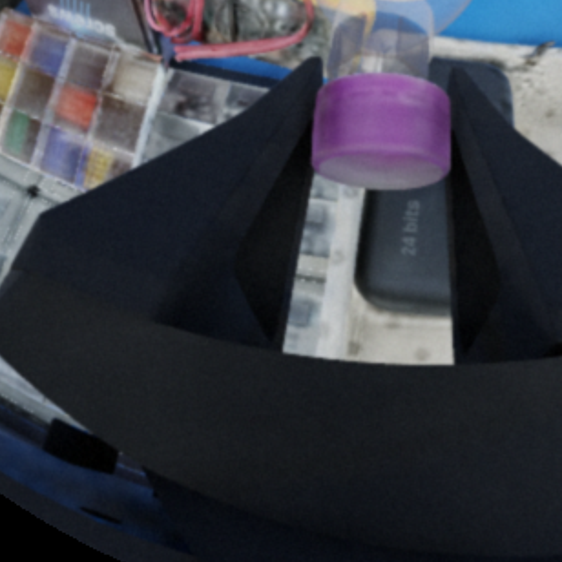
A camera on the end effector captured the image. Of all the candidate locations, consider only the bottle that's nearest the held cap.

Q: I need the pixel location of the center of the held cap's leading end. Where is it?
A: (382, 103)

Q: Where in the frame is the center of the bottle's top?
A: (376, 85)

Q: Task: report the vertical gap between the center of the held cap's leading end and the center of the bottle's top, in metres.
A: 0.0052 m

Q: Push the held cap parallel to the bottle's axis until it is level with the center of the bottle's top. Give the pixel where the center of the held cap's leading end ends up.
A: (384, 85)

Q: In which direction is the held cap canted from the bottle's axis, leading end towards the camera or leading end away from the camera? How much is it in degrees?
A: Towards, 11°

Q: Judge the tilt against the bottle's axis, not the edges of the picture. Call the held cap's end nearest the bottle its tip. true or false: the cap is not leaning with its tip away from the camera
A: true

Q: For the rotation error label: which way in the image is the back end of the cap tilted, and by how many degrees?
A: Right, 4°

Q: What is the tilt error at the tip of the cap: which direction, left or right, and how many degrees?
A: Left, 4°

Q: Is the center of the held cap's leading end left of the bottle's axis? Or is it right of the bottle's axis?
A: Right
